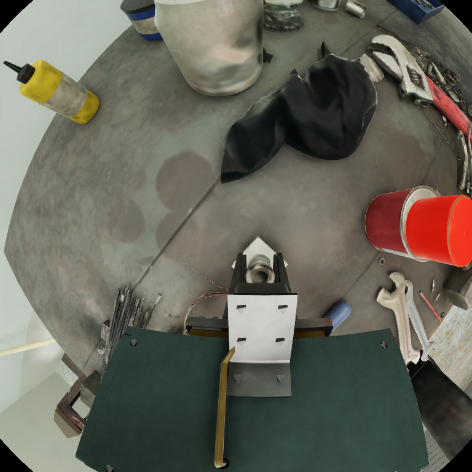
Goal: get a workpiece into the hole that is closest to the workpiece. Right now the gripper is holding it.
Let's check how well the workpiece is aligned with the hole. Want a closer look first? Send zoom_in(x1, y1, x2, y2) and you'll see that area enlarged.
zoom_in(220, 220, 320, 320)
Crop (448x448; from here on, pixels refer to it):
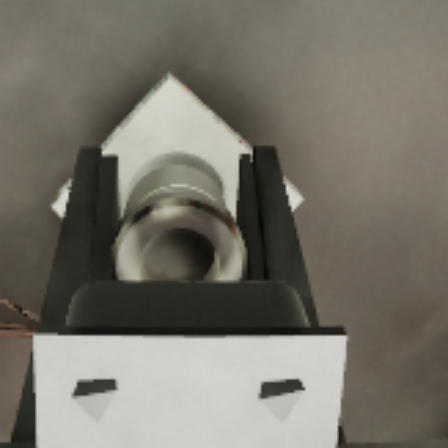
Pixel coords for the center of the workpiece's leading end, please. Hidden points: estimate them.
[175, 214]
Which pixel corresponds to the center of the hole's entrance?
[176, 201]
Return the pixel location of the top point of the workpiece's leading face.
[176, 164]
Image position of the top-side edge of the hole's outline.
[177, 151]
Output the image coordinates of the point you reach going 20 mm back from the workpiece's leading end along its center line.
[177, 234]
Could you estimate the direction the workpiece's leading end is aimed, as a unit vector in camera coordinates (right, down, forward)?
[0.09, -0.03, 1.00]
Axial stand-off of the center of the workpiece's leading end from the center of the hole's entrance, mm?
Unclear when looking along the axis: about 27 to 51 mm. A side view would help.
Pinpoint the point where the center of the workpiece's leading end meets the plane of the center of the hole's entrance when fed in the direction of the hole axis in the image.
[174, 187]
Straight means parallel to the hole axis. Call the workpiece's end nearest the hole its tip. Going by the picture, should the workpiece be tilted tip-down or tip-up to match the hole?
tip-up
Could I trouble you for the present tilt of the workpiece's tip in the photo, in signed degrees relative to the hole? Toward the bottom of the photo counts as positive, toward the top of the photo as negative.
+2°
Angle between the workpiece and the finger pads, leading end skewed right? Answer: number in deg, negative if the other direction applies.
0
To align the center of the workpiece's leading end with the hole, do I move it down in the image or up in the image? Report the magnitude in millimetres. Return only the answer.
Down, 3.4 mm
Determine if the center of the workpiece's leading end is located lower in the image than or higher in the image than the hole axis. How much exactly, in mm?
Higher, 3.4 mm
